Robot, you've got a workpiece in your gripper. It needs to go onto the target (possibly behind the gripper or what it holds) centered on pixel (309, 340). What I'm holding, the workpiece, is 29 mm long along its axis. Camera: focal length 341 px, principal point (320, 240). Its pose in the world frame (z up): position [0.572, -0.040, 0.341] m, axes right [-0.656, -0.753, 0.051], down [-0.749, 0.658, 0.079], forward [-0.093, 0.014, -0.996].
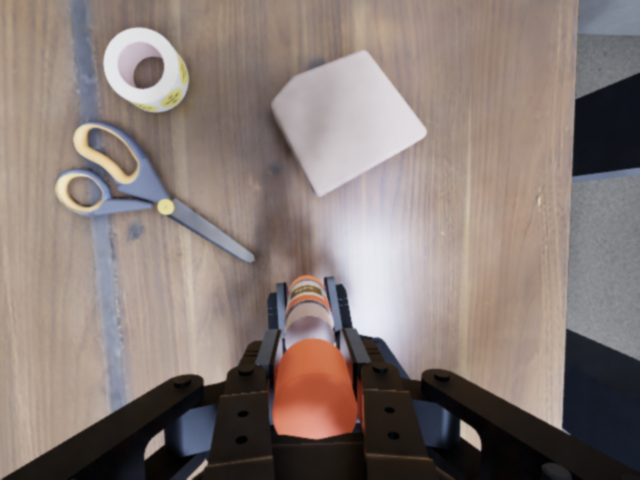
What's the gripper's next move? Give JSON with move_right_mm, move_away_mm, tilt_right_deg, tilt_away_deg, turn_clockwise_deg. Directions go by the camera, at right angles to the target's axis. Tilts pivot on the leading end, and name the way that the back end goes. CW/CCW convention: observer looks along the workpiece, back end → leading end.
{"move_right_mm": -0.4, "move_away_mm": -1.7, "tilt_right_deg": 0, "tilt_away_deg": 0, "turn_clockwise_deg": 0}
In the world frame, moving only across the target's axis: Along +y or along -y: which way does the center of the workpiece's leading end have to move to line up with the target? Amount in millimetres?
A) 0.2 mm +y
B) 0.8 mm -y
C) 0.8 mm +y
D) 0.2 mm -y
B
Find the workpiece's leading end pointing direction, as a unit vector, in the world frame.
[0.00, 0.00, -1.00]
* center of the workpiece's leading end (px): (312, 371)
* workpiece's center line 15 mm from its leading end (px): (313, 391)
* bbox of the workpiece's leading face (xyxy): [278, 338, 346, 404]
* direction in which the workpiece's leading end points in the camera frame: [-0.05, -0.08, 1.00]
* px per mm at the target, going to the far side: 2.0
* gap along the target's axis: 28.5 mm
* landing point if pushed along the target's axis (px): (310, 344)
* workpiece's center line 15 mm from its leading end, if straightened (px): (313, 391)
